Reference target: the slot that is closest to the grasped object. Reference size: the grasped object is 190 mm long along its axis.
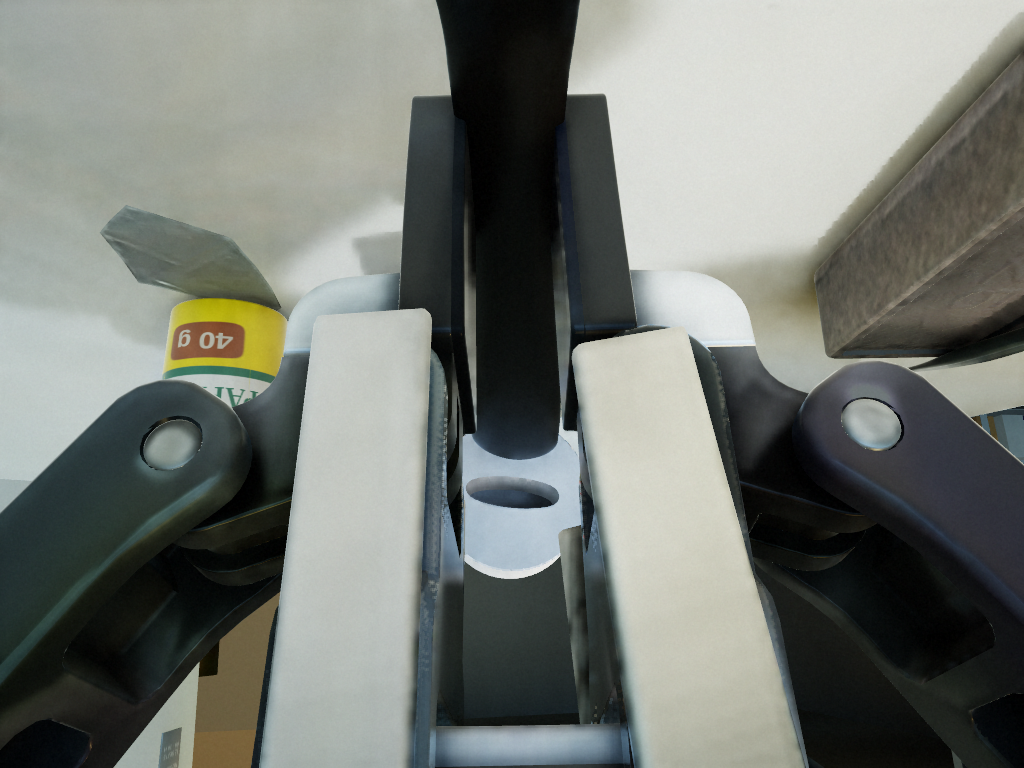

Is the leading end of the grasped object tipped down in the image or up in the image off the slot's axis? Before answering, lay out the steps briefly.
Leading end at (514, 455)
50 mm back along its center line: (516, 344)
If it were straight, that would be at (521, 396)
The difference has a component of 53.5 px up in the image
At about 5.44 px/mm, that's 53.5 / 5.44 = 9.8 mm
Its back end leans asin(9.8 / 50) = 11° that way, so its leading end points down in the image
Answer: down

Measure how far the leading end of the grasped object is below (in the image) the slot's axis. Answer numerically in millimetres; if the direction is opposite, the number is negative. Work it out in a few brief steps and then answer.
Leading end at (514, 455), slot at (512, 492)
Gap along the axis ≈ 12.9 mm
Pushed straight in, it lands at (512, 466)
Its miss has a component of 26.1 px up in the image
Scale that way ≈ 4.02 px/mm
Offset = 26.1 / 4.02 = 6.5 mm
Answer: -6.5

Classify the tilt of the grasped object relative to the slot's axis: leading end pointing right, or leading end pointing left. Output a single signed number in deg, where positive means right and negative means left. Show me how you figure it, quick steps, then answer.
Leading end at (514, 455)
50 mm back along its center line: (516, 344)
If it were straight, that would be at (521, 396)
The difference has a component of 4.6 px left
At about 5.71 px/mm, that's 4.6 / 5.71 = 0.8 mm
Its back end leans asin(0.8 / 50) = 1° that way, so its leading end points right
Answer: 1
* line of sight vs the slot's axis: 9°
